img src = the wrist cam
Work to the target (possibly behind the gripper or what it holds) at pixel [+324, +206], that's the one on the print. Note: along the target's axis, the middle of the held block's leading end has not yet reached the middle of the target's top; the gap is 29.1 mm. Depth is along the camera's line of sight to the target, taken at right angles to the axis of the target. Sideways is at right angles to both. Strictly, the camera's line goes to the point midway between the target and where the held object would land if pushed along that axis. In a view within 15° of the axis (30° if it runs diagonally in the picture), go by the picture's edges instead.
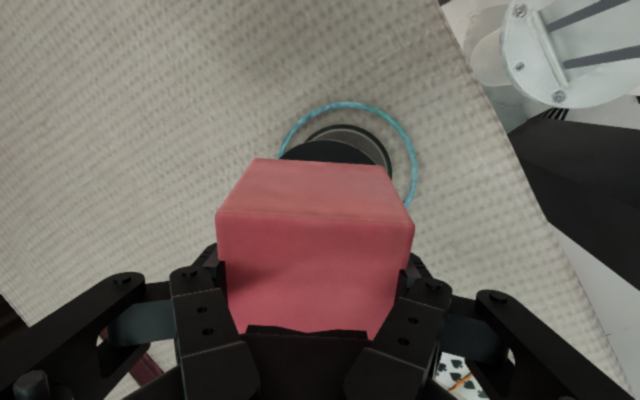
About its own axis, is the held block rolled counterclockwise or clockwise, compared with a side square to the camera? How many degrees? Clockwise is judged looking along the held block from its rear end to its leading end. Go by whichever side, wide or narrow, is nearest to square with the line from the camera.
Clockwise, 1°

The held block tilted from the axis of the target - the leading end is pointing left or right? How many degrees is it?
Left, 12°

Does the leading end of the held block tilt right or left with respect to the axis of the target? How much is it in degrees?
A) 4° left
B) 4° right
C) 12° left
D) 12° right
C

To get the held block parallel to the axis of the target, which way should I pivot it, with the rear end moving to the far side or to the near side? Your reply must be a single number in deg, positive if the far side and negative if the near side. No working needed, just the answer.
-1
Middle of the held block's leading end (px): [313, 219]
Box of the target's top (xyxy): [262, 140, 391, 265]
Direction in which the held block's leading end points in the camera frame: [0.01, -0.39, 0.92]
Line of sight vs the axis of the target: 20°
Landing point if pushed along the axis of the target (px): [322, 204]
